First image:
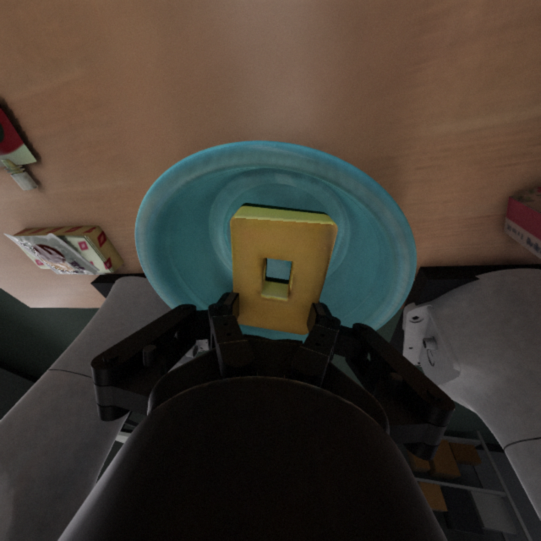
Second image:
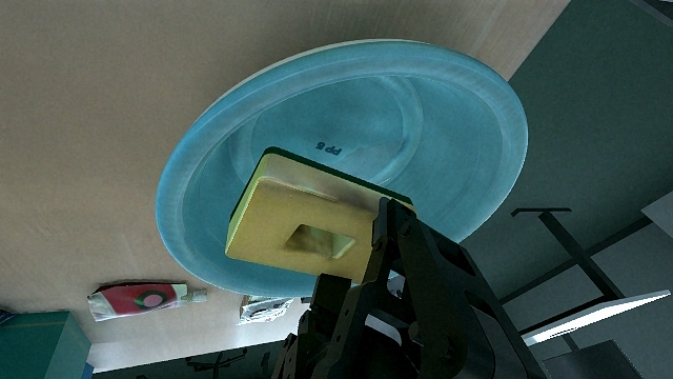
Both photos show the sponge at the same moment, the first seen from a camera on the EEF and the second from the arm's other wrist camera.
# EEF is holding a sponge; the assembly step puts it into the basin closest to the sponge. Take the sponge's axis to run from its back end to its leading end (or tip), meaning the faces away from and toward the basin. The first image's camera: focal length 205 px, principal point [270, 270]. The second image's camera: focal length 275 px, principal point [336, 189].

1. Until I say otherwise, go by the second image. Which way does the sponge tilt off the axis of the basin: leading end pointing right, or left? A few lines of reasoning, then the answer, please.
Leading end at [322, 208]
20 mm back along its center line: [325, 233]
If it were straight, that would be at [329, 235]
The difference has a component of 3.4 px left
At about 1.71 px/mm, that's 3.4 / 1.71 = 2.0 mm
Its back end leans asin(2.0 / 20) = 6° that way, so its leading end points right
=> right
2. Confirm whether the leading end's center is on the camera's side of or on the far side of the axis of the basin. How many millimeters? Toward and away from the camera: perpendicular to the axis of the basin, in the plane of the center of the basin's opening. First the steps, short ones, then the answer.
The second image: leading end at [322, 208], basin at [351, 215]
The first image: leading end at [279, 265], basin at [267, 283]
Let g be the gap along the axis, d the offset away from the second image's camera, and s the offset to the right in the second image
s ≈ -18.0 mm
In the second image it looks -9.6 mm out along the axis: 0.84 g + 0.55 d + 0.03 s = -9.6
In the first image it looks 6.5 mm across the axis (right is positive): -0.67 d + 0.74 s = 6.5
Solving: g = 8.6 mm, d = -29.6 mm
=> camera's side, 29.6 mm
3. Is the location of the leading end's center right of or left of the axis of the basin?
left
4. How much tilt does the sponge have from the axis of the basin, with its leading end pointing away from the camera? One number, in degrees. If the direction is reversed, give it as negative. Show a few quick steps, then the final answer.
Leading end at [322, 208]
20 mm back along its center line: [325, 233]
If it were straight, that would be at [329, 235]
The difference has a component of 1.9 px towards the camera
At about 0.89 px/mm, that's 1.9 / 0.89 = 2.1 mm
Its back end leans asin(2.1 / 20) = 6° that way, so its leading end points away from the camera
=> 6
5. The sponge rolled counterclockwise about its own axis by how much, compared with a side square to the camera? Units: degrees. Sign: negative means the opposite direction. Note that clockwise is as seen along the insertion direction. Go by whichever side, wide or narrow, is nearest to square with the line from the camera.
-32
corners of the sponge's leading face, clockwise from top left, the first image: [240, 201], [331, 211], [307, 312], [242, 303]
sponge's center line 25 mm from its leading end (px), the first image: [276, 282]
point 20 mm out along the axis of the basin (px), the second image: [359, 238]
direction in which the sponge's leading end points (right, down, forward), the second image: [-0.10, -0.69, 0.71]
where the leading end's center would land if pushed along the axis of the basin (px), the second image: [320, 198]
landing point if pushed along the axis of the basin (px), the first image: [280, 258]
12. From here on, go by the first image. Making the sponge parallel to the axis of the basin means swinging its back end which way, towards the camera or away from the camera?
away
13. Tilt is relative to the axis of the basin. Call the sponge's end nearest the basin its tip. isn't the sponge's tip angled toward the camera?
no
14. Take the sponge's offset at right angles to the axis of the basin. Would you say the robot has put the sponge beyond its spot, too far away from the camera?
No
